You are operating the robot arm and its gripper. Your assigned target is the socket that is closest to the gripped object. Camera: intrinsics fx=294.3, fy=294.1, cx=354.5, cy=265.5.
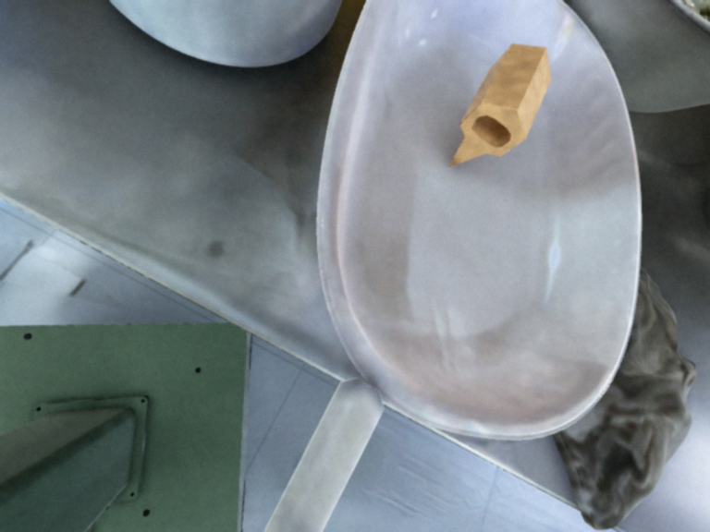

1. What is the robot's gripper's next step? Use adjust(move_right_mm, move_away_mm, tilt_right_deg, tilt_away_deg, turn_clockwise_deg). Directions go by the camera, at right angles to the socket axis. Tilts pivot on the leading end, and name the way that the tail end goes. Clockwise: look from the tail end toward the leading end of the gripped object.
adjust(0.1, 7.8, 1, -2, 0)
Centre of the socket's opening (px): (491, 131)
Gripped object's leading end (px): (368, 383)
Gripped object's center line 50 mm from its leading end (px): (306, 503)
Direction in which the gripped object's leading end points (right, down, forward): [0.49, -0.82, 0.28]
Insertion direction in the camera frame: [0.48, -0.82, 0.31]
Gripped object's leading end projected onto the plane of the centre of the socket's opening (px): (496, 121)
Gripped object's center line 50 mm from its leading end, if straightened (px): (308, 506)
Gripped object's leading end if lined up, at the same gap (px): (368, 383)
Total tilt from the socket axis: 2°
